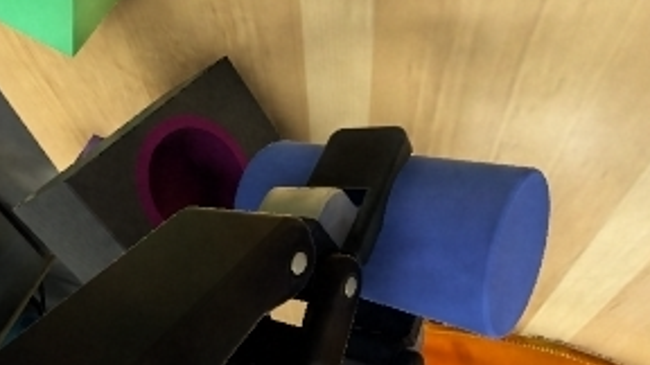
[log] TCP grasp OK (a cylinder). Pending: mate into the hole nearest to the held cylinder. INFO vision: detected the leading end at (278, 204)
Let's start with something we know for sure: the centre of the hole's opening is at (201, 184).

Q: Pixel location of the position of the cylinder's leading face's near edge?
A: (230, 221)

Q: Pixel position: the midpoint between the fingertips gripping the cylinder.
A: (398, 181)

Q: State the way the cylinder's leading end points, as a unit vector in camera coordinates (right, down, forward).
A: [-0.77, -0.20, 0.61]

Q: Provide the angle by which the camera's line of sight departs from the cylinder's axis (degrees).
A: 49

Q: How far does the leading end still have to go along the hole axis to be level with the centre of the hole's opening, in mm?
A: 40 mm

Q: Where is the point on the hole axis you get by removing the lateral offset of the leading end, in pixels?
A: (273, 158)

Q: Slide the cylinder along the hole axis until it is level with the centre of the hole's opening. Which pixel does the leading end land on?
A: (204, 224)

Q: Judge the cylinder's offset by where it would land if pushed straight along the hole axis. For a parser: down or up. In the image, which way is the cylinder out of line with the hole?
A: down

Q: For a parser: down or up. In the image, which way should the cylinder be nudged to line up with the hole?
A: up

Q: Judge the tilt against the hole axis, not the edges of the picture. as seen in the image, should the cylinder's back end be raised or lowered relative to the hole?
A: it should be raised.

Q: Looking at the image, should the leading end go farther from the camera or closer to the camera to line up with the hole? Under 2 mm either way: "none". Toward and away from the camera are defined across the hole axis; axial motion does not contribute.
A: Farther

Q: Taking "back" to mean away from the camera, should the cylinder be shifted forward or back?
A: back

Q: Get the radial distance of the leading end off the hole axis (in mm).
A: 15

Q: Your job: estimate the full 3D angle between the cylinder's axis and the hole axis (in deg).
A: 21
